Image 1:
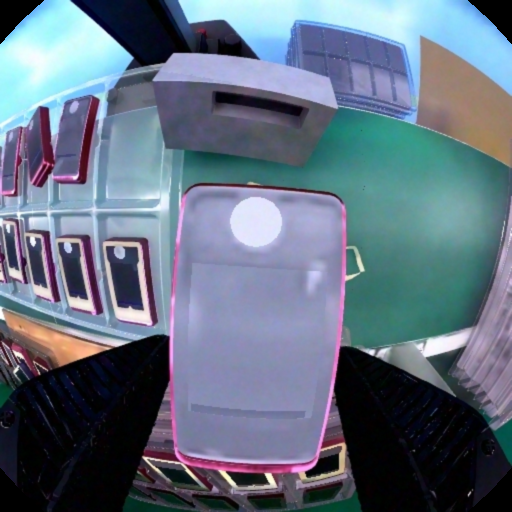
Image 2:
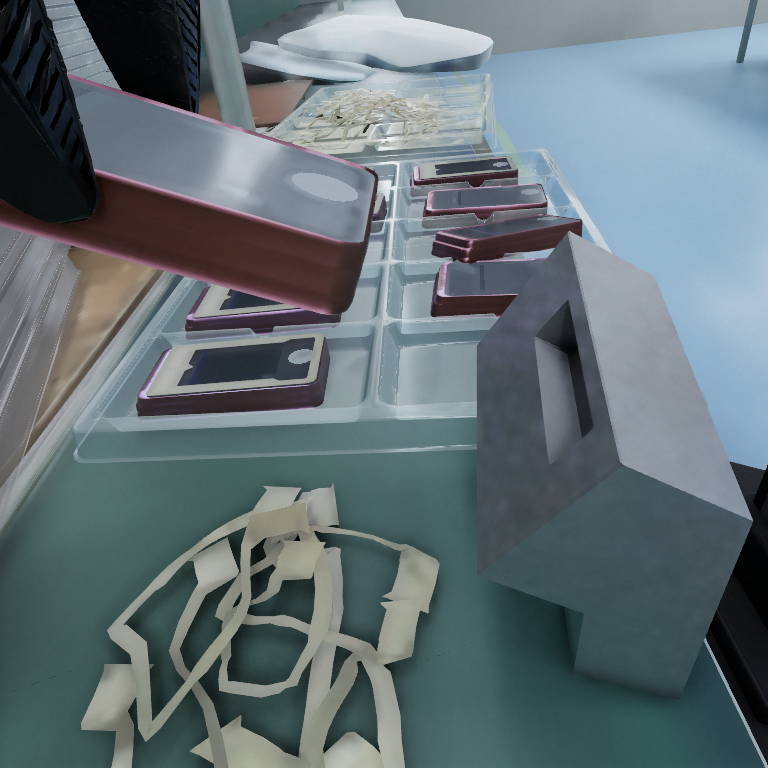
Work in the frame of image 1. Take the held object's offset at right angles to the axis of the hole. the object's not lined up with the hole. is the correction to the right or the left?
to the left
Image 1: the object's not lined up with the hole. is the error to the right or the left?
to the right
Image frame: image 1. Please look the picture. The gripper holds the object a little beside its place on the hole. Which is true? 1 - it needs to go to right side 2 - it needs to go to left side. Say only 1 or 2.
2
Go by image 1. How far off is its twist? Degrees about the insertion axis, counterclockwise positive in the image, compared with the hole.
+9
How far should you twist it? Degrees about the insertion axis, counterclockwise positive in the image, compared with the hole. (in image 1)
-9
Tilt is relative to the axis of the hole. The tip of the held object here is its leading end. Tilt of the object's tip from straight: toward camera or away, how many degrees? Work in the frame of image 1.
Toward, 10°
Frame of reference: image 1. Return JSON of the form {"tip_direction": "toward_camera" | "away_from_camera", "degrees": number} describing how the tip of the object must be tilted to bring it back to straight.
{"tip_direction": "away_from_camera", "degrees": 10}
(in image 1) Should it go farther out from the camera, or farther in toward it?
Farther out from the camera, 14.4 mm.
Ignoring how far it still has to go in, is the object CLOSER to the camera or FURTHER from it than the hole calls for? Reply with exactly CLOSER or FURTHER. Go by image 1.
CLOSER
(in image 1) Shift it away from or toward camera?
Away
